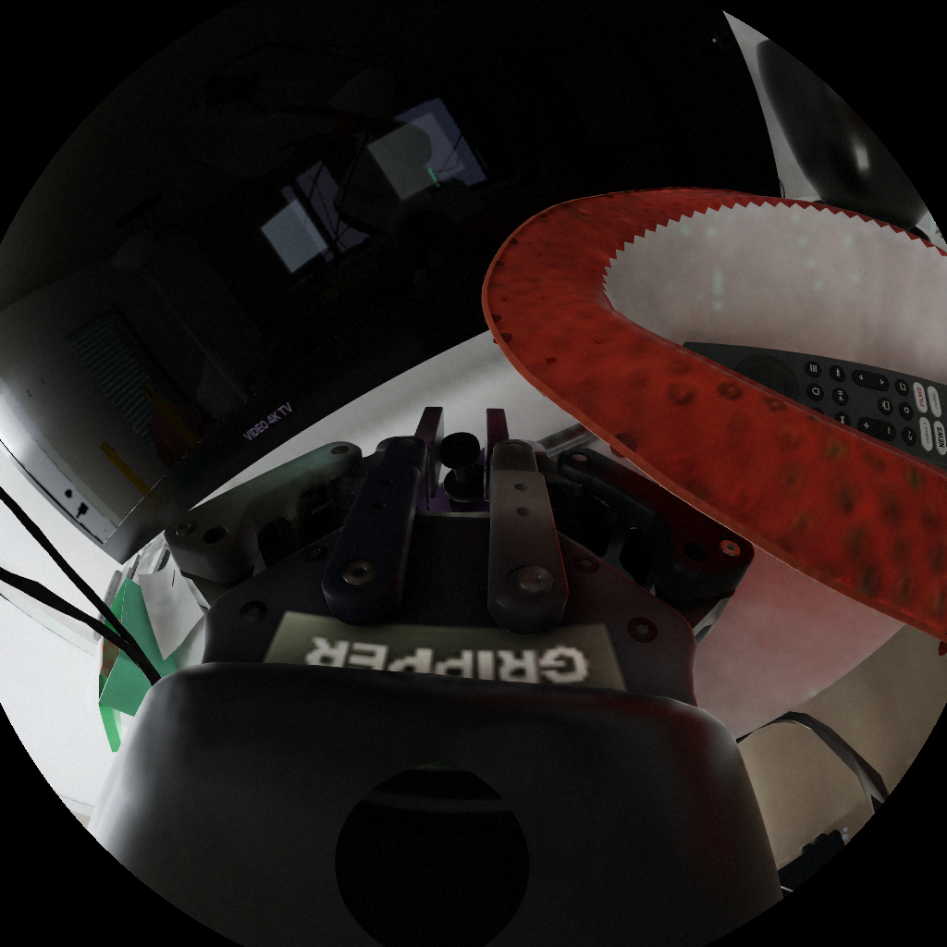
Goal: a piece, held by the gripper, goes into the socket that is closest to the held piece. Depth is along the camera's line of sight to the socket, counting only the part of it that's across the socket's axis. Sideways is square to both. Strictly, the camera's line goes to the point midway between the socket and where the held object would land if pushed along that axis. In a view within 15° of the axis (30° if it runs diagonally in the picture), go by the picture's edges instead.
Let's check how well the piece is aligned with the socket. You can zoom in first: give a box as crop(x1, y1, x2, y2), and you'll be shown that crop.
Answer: crop(380, 410, 510, 540)
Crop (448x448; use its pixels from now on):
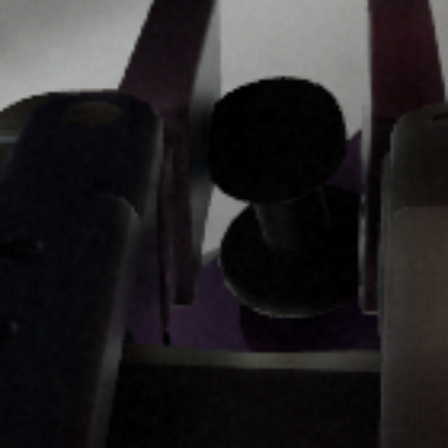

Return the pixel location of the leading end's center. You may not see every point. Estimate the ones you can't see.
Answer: (304, 257)

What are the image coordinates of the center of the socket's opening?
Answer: (318, 289)

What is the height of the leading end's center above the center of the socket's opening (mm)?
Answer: 4.5 mm

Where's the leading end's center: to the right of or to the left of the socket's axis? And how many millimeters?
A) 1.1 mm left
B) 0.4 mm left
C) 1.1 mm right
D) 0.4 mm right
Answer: C

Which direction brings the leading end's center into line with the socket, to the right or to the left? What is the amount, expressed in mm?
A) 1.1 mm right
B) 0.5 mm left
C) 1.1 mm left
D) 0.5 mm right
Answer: C

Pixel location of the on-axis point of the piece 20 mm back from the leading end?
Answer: (272, 134)

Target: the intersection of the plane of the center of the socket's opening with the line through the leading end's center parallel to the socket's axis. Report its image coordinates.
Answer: (320, 278)

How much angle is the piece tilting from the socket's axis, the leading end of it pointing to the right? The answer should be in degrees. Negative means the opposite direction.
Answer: -16

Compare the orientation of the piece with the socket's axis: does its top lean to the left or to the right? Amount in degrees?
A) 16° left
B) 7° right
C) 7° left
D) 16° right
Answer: D

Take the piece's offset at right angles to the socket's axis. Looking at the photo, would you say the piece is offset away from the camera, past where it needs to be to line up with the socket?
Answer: Yes

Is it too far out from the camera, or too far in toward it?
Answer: Too far out from the camera, 1.3 mm.

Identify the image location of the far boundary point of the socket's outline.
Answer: (281, 242)
